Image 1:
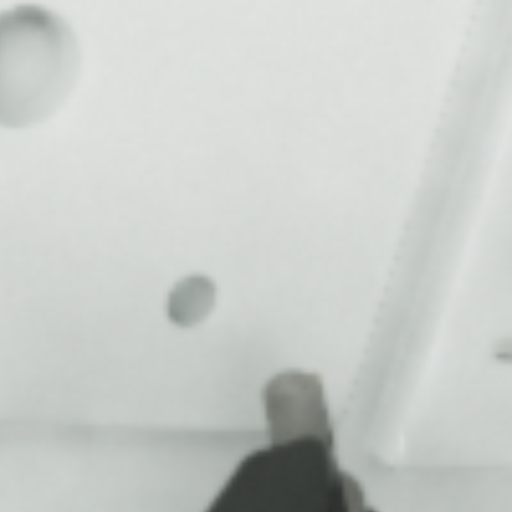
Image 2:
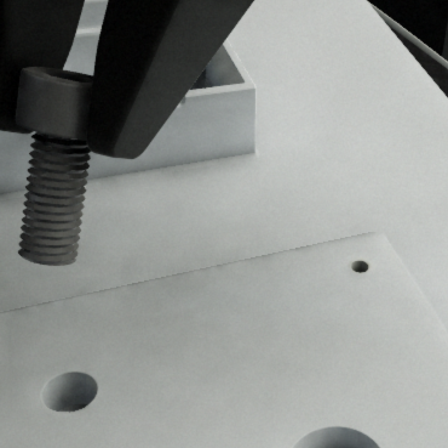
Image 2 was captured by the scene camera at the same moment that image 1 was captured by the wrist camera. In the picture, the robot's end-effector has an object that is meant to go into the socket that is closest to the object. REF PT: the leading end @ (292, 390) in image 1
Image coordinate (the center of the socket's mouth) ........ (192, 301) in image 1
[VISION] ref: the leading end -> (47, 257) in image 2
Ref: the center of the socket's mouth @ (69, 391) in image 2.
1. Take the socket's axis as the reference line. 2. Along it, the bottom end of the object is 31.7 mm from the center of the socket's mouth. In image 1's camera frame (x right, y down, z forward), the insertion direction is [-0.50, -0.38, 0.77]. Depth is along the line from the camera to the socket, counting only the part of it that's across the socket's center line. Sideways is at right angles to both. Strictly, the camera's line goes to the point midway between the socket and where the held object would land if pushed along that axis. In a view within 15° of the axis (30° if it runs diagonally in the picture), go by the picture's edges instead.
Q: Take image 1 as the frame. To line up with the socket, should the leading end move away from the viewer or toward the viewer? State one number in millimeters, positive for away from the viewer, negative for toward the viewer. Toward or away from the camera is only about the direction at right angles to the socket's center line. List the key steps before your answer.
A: Image 1: leading end at (292, 390), socket at (192, 301)
Image 2: leading end at (47, 257), socket at (69, 391)
Let g be the gap along the axis, d the offset away from image 1's camera, and s the offset downward in image 1
s ≈ 0.7 mm
In image 1 it looks 18.6 mm out along the axis: 0.6 g + 0.8 d = 18.6
In image 2 it looks 0.8 mm across the axis (right is positive): -0.9 d + 0.44 s = 0.8
Solving: g = 31.7 mm, d = -0.5 mm
So: 0.5
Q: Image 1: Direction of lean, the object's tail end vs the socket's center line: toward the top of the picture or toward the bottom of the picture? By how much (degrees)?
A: down, 27°
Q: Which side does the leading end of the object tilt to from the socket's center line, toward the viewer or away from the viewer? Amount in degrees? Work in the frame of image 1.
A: away, 5°
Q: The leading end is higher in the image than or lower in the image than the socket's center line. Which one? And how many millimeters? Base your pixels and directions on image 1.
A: lower, 0.7 mm
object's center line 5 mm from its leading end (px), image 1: (297, 415)
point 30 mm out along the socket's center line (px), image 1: (291, 382)
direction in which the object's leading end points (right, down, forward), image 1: [-0.11, -0.65, 0.75]
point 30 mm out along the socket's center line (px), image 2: (44, 268)
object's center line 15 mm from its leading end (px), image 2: (59, 162)
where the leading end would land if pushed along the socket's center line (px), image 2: (73, 388)
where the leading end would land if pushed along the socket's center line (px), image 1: (187, 303)
